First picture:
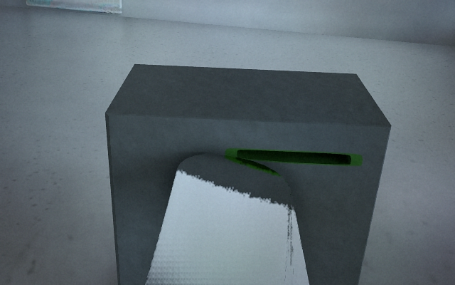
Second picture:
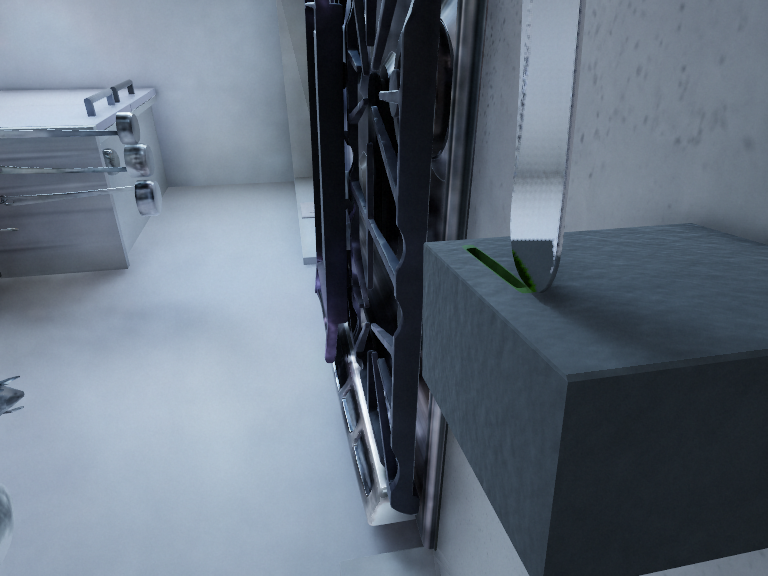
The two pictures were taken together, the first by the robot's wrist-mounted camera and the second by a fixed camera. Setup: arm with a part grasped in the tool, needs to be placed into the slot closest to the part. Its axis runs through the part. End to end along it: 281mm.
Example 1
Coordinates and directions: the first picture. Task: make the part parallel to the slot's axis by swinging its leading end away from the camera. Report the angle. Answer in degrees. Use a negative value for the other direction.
-1.4

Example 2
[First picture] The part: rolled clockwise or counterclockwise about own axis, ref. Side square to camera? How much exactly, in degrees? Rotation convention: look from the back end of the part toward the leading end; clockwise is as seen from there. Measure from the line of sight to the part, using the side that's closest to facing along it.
10.8 deg clockwise

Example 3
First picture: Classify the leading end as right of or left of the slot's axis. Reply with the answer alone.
Left

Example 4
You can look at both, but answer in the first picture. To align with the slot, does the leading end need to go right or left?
Right
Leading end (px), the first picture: (235, 158)
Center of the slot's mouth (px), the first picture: (293, 157)
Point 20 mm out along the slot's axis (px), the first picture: (303, 198)
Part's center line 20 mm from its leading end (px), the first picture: (234, 198)
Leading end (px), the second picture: (528, 285)
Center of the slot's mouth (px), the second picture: (493, 265)
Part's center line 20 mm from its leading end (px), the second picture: (535, 186)
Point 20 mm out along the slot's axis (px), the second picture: (498, 177)
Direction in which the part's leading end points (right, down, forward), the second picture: [0.04, 0.93, 0.36]
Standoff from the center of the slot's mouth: 0.6 mm
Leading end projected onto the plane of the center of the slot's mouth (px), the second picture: (527, 287)
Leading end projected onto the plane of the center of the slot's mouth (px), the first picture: (235, 157)

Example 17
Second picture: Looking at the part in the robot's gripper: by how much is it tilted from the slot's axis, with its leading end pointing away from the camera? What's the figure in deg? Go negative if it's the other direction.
1.1
